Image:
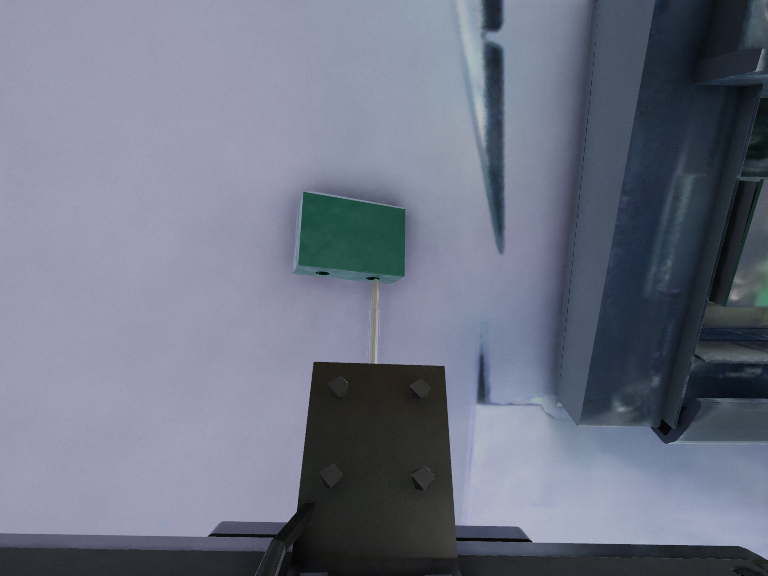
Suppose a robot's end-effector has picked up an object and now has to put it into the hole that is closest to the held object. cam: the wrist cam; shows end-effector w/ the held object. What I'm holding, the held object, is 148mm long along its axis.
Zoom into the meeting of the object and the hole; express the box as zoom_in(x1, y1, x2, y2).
zoom_in(310, 240, 410, 340)
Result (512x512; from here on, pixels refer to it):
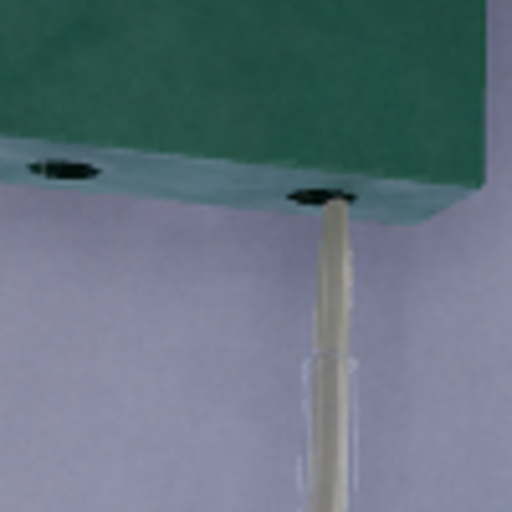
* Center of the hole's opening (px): x=322, y=197
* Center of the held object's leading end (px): x=336, y=203
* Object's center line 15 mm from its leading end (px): x=331, y=355
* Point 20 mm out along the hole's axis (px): x=316, y=412
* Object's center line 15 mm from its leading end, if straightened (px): x=331, y=365
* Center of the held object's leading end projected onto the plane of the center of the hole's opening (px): x=336, y=193
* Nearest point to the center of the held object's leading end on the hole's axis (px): x=322, y=208
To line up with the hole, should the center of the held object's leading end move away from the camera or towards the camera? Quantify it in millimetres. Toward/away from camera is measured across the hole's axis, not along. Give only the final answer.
2.0 mm away
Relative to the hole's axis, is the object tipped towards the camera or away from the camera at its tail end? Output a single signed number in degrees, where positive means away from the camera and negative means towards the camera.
-12.6
